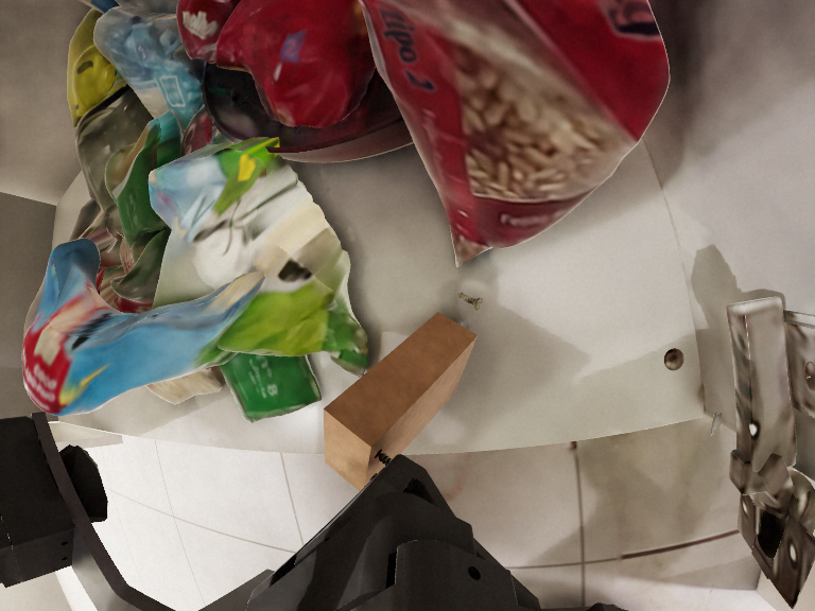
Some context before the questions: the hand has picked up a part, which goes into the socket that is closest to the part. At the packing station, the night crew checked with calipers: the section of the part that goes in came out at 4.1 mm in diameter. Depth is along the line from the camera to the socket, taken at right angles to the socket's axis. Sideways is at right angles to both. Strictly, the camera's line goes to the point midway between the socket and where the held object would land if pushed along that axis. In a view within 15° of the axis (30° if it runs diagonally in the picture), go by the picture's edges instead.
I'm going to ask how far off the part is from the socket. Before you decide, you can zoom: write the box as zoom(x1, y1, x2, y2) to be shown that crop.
zoom(320, 390, 430, 500)
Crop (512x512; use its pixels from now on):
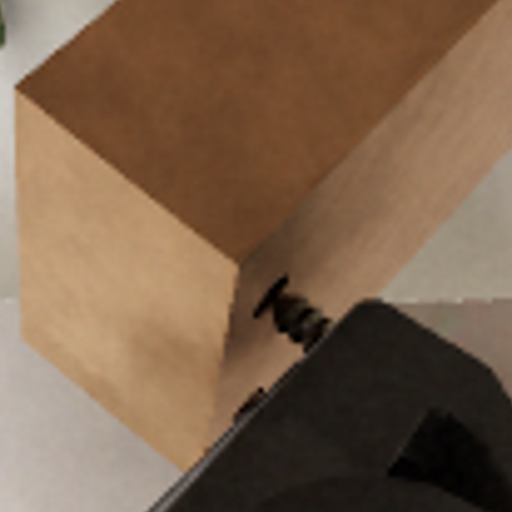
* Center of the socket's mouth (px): (271, 296)
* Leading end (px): (275, 300)
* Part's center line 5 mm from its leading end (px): (318, 335)
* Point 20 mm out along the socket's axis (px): (453, 431)
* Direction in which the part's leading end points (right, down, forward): [-0.78, -0.50, 0.38]
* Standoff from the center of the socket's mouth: 0.1 mm
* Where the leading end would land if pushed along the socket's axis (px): (274, 299)
